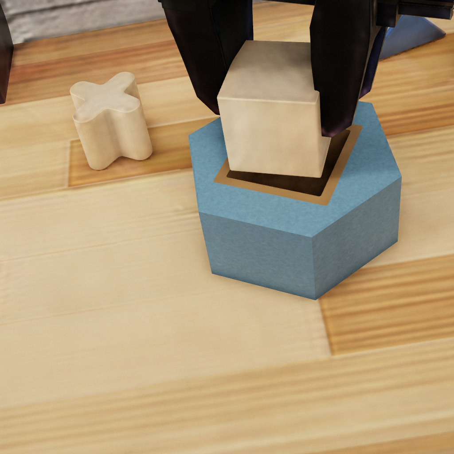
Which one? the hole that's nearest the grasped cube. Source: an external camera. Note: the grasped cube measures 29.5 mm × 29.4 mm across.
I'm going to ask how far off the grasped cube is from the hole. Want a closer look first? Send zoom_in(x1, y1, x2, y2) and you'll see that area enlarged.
zoom_in(140, 10, 380, 250)
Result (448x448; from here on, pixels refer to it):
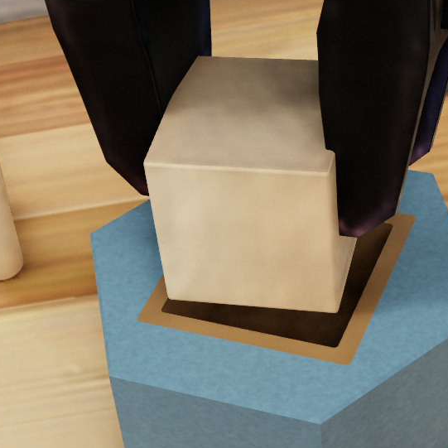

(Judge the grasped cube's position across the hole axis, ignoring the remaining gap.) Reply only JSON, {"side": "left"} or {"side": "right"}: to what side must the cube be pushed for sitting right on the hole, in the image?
{"side": "right"}

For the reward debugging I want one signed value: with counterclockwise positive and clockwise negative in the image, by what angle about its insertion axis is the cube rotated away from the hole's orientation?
8°

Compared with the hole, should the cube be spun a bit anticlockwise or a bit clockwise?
clockwise

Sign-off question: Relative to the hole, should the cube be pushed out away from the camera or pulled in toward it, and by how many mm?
In toward the camera, 4.2 mm

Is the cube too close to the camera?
No.

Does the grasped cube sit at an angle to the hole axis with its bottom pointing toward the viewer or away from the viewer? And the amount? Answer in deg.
0 deg

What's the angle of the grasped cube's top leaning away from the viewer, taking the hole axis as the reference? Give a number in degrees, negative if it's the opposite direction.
0

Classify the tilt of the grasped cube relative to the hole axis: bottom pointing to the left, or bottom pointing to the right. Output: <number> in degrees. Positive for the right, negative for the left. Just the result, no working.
1

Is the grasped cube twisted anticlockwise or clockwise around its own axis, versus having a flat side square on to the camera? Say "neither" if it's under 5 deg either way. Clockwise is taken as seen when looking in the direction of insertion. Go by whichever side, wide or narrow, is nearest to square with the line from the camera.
clockwise

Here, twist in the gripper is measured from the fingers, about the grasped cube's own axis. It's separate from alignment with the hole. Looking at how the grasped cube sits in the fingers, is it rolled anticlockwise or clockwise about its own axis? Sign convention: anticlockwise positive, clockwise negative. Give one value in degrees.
8

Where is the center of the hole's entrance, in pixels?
(278, 267)

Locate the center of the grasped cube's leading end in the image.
(269, 250)

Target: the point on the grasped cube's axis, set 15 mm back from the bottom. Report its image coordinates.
(262, 182)

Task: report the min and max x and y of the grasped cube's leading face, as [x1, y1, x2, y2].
[167, 191, 367, 315]

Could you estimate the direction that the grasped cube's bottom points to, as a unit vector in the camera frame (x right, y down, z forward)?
[0.14, 0.67, 0.73]

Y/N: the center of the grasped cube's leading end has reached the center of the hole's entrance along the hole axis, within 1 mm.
yes

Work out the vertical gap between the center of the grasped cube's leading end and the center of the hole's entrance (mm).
0.5

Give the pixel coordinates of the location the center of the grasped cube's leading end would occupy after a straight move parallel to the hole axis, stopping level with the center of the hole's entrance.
(269, 252)

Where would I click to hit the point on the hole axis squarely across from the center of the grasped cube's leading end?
(278, 265)

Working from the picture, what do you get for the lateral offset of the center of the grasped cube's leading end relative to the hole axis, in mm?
4.4
